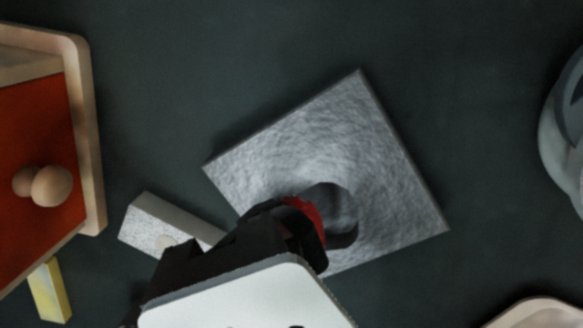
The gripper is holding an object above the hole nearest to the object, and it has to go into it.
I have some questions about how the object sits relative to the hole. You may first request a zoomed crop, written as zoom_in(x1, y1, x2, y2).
zoom_in(200, 60, 450, 310)
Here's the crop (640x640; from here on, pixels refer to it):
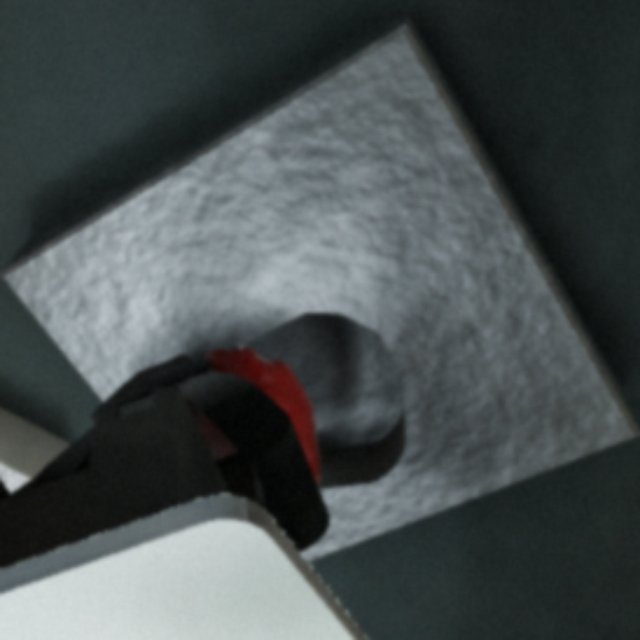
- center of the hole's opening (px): (302, 408)
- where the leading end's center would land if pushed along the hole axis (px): (223, 417)
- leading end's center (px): (216, 440)
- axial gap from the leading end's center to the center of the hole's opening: 9.8 mm

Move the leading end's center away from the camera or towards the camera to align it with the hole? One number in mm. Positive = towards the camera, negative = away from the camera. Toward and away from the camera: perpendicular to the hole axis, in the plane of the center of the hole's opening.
8.1

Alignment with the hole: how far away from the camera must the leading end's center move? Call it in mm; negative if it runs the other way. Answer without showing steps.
-8.1

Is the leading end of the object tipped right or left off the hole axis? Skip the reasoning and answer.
left
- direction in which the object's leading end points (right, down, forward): [0.02, -0.44, 0.90]

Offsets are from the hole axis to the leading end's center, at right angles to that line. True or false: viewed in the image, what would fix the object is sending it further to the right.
True

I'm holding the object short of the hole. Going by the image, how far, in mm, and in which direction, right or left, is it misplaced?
19.1 mm, left
